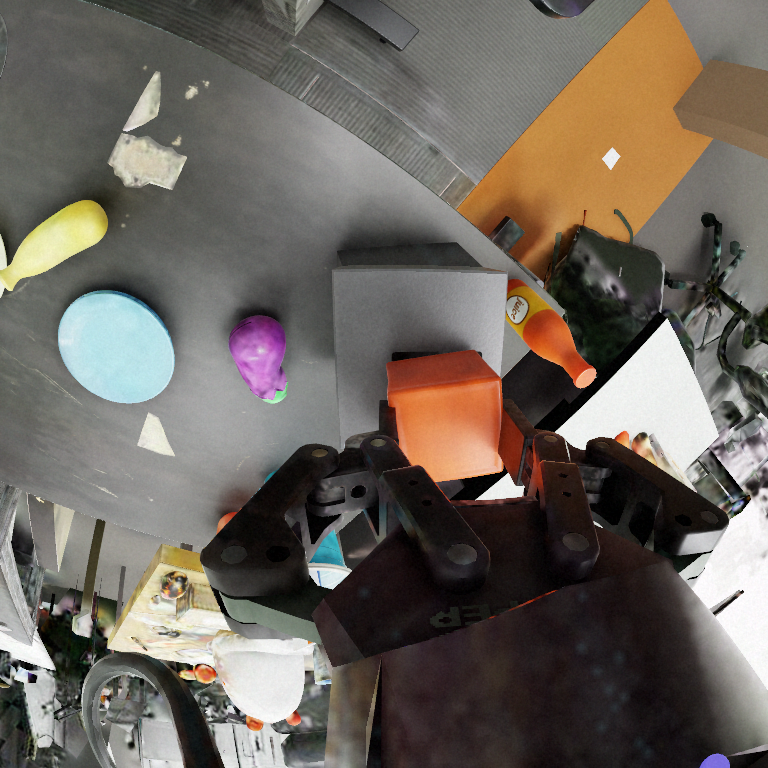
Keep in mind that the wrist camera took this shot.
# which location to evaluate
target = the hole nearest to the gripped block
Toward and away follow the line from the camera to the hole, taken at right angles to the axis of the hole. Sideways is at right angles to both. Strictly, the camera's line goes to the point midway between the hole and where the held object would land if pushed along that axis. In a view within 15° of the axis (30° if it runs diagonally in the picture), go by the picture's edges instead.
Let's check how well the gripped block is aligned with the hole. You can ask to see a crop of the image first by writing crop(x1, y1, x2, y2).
crop(360, 290, 520, 450)
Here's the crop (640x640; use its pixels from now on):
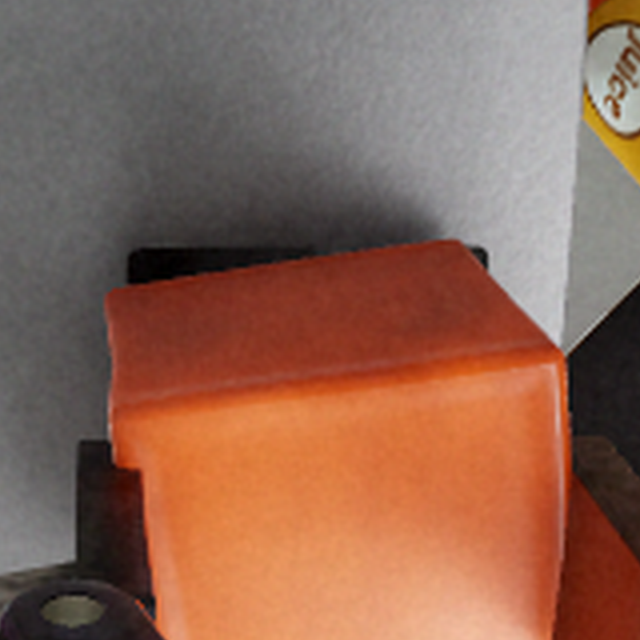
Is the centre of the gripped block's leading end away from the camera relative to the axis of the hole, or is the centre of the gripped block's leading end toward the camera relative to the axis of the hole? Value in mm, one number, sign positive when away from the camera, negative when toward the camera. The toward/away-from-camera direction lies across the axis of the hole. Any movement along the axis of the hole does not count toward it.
0
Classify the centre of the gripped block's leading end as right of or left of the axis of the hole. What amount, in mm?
left, 1 mm
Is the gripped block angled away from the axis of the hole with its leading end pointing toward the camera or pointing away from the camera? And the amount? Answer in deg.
toward, 1°
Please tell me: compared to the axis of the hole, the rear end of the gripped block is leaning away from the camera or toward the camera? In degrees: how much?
away, 1°
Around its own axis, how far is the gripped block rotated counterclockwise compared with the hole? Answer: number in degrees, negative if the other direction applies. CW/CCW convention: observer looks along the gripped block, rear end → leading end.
8
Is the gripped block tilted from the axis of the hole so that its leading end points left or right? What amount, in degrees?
0°
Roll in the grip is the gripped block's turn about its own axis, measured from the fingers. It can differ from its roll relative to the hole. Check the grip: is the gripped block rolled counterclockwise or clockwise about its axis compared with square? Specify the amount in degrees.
counterclockwise, 8°
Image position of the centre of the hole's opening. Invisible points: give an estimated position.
(303, 416)
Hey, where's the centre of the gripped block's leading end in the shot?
(300, 424)
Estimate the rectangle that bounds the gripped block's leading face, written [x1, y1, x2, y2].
[99, 233, 481, 601]
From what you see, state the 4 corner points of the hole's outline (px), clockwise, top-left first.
(124, 245), (490, 246), (463, 569), (123, 575)
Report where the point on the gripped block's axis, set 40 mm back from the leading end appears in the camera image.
(349, 563)
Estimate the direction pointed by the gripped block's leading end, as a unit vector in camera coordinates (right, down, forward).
[-0.01, -0.35, 0.94]
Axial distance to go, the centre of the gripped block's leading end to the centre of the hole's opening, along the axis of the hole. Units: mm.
2 mm
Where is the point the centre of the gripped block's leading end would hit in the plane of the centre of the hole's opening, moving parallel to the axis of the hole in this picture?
(298, 419)
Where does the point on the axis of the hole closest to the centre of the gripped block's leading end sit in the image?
(305, 421)
